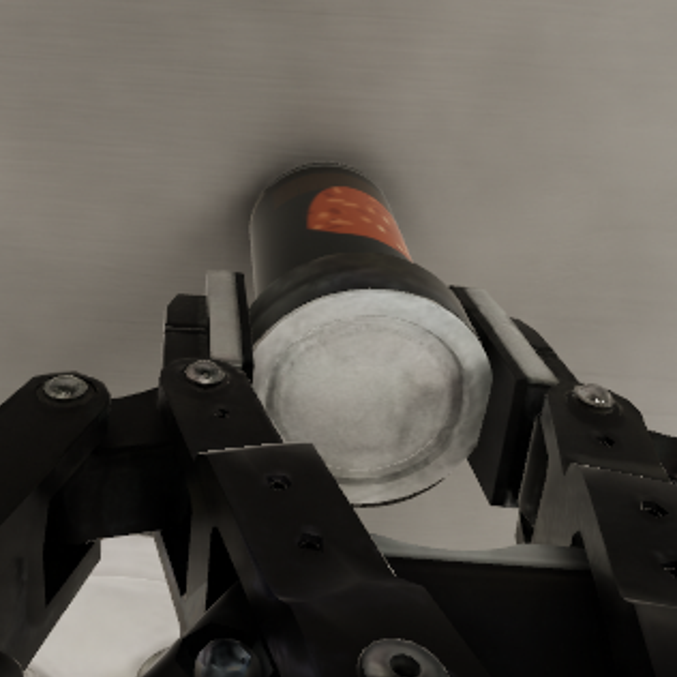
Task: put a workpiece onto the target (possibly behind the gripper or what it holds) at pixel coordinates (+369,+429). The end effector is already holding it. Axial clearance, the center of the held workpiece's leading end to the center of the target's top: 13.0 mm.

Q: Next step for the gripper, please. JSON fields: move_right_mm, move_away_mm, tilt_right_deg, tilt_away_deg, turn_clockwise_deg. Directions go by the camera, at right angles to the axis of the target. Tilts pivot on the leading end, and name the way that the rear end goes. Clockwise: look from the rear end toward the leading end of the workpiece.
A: {"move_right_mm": -0.1, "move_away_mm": 26.6, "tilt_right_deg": -1, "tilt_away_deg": 1, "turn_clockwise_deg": 0}
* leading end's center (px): (352, 357)
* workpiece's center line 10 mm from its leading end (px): (361, 393)
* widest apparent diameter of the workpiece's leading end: 239 px
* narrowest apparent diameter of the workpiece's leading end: 199 px
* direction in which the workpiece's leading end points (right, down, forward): [0.02, -0.39, 0.92]
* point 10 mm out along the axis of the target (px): (377, 464)
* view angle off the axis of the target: 40°
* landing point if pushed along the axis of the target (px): (342, 316)
